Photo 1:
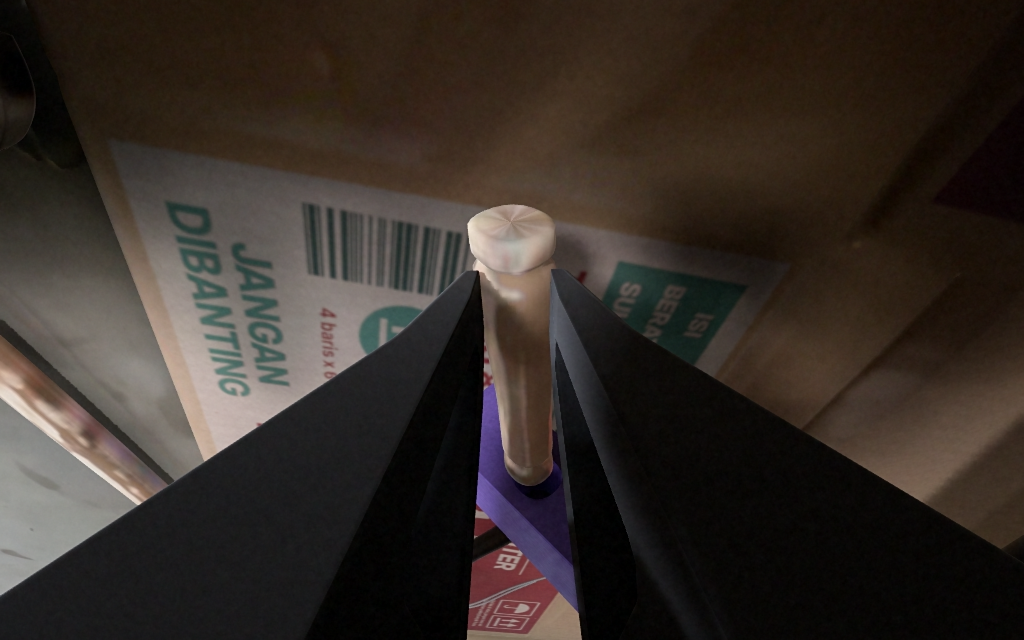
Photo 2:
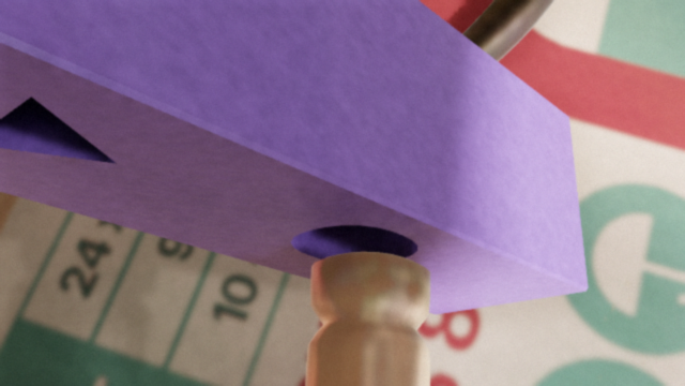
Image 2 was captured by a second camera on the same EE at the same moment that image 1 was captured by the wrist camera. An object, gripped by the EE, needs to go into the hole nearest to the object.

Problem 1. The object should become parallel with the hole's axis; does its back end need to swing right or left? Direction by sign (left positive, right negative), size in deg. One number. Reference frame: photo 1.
1.2
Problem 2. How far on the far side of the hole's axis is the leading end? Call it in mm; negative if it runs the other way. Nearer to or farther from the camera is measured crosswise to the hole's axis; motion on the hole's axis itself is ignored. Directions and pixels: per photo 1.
2.7
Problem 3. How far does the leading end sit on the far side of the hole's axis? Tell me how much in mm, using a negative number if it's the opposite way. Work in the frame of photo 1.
2.7
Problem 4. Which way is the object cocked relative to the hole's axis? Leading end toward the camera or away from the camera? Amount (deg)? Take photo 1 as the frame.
away, 0.3°
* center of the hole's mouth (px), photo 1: (536, 474)
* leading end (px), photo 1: (528, 464)
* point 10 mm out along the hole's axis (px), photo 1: (534, 456)
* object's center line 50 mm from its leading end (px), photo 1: (519, 345)
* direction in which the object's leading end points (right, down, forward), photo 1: [0.07, 0.76, 0.64]
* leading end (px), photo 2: (371, 267)
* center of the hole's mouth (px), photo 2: (354, 246)
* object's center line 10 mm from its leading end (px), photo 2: (369, 349)
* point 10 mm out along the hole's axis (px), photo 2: (353, 328)
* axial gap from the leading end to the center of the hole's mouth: 1.9 mm
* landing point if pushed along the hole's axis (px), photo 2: (371, 252)
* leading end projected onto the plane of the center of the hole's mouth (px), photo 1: (529, 467)
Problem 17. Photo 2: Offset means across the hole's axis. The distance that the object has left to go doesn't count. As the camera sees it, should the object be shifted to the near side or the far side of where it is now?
the near side
